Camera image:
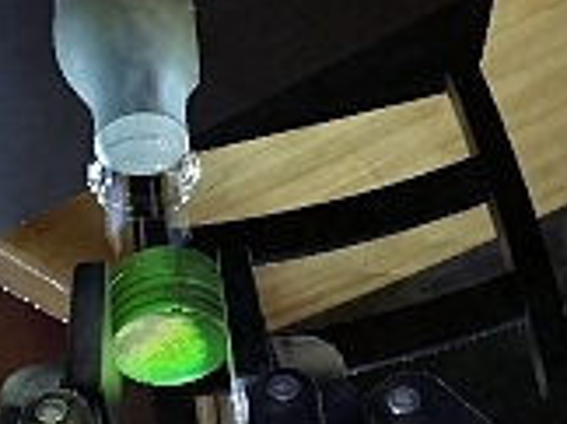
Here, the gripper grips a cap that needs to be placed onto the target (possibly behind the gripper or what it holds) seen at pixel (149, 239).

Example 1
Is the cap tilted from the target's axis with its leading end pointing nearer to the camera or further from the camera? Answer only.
further

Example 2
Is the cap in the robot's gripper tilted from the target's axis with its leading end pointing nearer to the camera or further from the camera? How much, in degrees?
11 deg further

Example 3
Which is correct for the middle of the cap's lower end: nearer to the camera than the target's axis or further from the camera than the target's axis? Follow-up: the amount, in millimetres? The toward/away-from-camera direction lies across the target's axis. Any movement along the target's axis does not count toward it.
12 mm nearer

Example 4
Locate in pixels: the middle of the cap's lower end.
(164, 287)

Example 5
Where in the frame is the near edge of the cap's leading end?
(161, 245)

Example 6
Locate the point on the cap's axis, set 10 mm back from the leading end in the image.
(168, 322)

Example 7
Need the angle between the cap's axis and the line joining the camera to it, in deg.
49

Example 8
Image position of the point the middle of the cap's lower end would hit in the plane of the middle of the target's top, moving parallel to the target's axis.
(157, 208)
